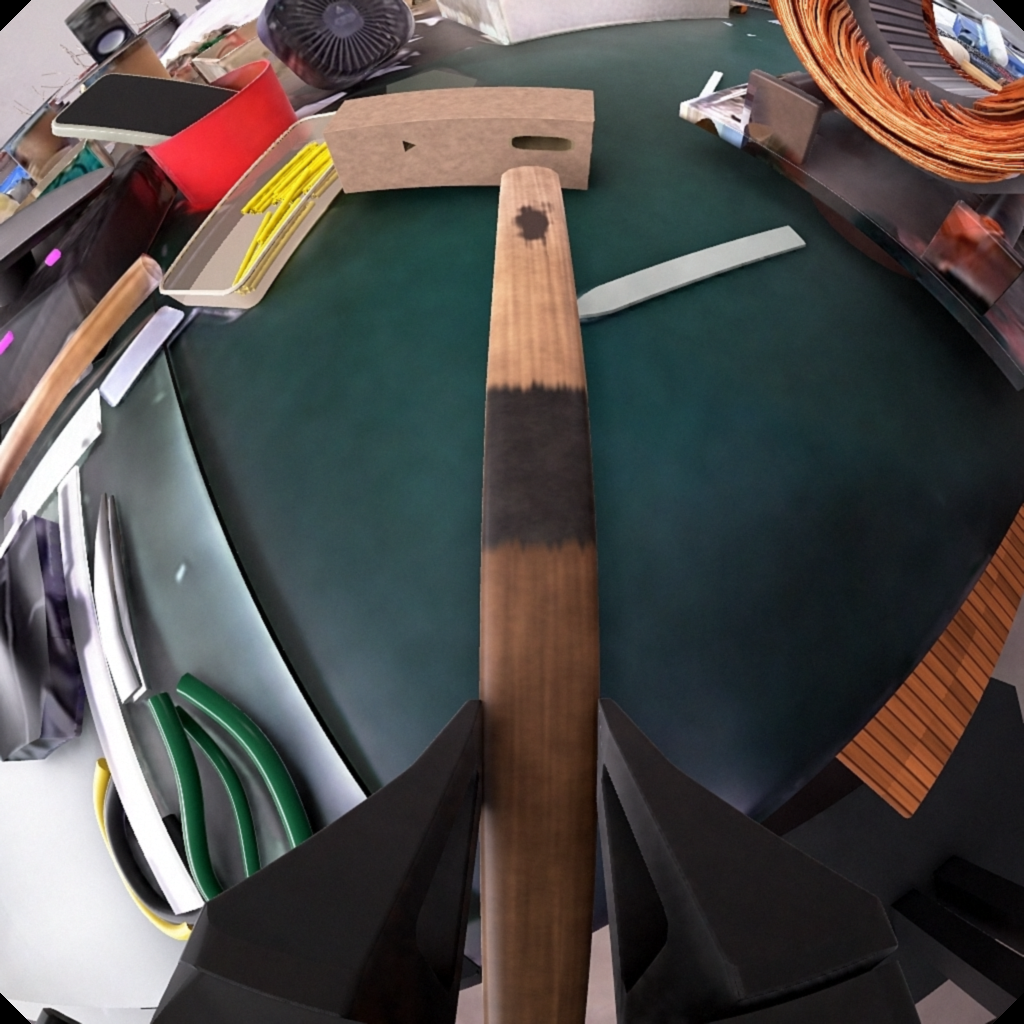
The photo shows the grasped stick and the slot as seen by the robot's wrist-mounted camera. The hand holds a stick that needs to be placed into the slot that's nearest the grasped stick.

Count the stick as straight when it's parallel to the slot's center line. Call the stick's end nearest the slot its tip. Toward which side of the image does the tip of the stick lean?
Left

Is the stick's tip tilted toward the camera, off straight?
No.

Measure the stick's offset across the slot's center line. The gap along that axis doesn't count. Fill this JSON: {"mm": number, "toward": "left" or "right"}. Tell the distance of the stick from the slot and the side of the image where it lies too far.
{"mm": 3, "toward": "left"}
